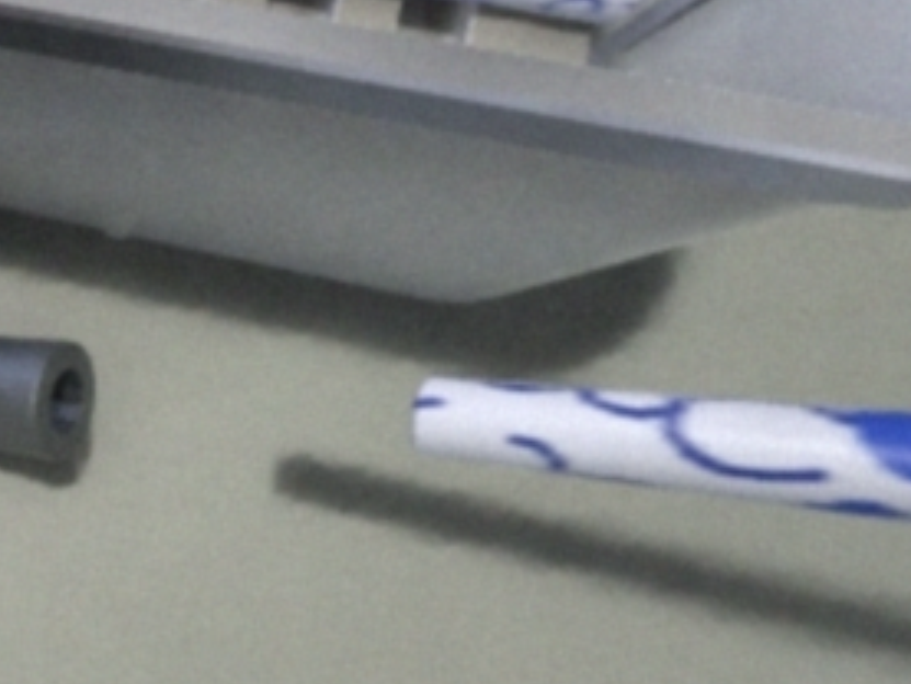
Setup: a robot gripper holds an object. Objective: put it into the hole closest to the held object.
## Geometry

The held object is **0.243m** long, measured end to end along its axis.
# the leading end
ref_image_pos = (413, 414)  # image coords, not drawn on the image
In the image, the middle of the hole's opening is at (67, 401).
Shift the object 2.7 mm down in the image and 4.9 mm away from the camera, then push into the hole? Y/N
No. That move goes the wrong way. Shift the object 2.7 mm down in the image and 4.9 mm towards the camera. Then push it straight in.
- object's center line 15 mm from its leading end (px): (651, 439)
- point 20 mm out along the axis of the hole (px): (249, 424)
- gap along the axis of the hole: 32.3 mm
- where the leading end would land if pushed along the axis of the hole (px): (89, 381)
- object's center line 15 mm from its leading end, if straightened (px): (651, 438)
